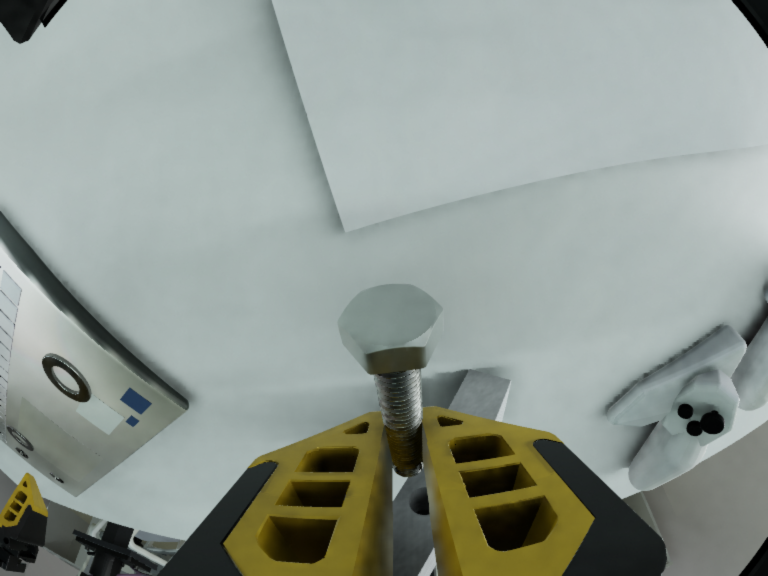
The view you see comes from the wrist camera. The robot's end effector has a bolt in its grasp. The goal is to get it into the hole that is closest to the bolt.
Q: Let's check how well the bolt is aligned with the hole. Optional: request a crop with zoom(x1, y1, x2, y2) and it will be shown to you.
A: zoom(280, 360, 470, 550)
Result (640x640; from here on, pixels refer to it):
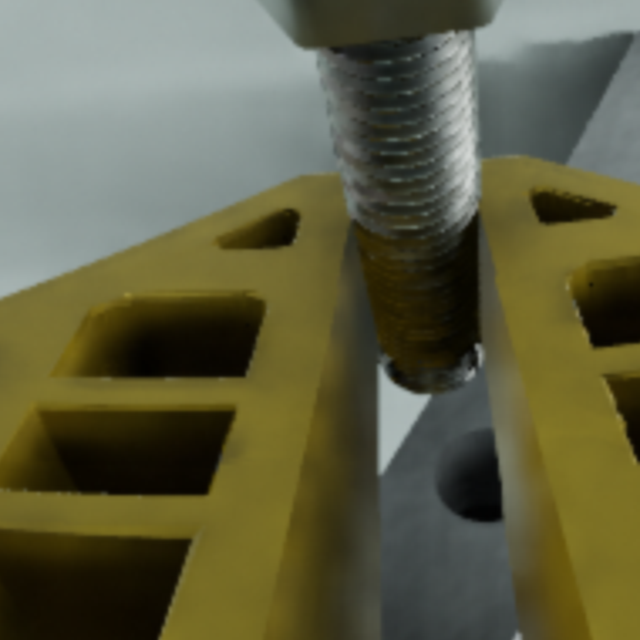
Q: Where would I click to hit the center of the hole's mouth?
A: (487, 474)
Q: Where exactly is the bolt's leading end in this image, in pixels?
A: (432, 352)
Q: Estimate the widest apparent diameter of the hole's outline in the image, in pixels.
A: 109
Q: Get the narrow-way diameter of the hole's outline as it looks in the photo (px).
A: 93
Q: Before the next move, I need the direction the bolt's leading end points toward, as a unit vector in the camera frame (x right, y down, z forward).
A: [0.10, 0.79, 0.61]
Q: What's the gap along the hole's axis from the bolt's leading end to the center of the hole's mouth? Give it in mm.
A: 15.9 mm
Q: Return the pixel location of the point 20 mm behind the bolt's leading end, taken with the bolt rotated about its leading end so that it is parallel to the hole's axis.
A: (422, 222)
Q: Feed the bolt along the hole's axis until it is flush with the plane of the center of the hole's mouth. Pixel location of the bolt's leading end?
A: (438, 430)
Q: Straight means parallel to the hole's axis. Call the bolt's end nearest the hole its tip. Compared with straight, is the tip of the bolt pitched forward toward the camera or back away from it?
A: The tip is pitched back away from the camera.
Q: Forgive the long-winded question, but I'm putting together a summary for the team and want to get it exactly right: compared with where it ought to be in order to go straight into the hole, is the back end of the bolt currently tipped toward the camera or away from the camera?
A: Toward
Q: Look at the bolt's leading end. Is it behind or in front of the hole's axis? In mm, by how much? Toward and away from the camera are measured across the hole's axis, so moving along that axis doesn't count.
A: 5.3 mm behind
